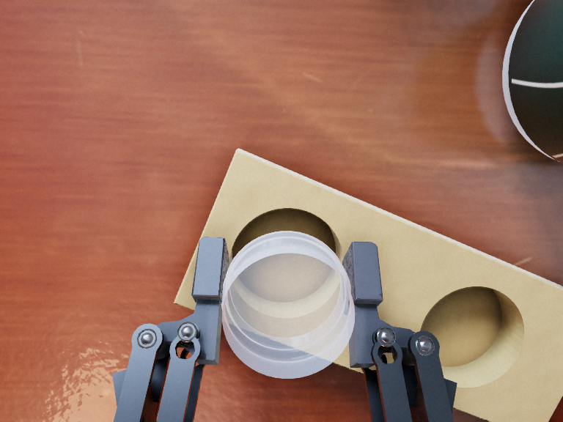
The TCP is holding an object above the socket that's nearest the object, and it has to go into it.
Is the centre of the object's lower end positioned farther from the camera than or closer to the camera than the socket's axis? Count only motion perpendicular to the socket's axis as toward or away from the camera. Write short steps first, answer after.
Leading end at [285, 285], socket at [286, 264]
Gap along the axis ≈ 11.6 mm
Pushed straight in, it lands at [283, 274]
Its miss has a component of 8.8 px farther from the camera
Scale that way ≈ 2.88 px/mm
Offset = 8.8 / 2.88 = 3.1 mm
Answer: Farther
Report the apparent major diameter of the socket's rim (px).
114
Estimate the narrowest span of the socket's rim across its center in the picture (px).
109
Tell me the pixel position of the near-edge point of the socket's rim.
[275, 209]
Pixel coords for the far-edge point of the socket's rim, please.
[298, 316]
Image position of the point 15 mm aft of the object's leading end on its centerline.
[287, 303]
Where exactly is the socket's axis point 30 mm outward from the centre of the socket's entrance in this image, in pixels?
[294, 296]
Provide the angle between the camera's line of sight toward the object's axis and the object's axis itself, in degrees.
19
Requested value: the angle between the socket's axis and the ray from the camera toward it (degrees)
17
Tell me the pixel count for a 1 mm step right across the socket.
3.0
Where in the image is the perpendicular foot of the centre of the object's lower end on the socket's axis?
[289, 275]
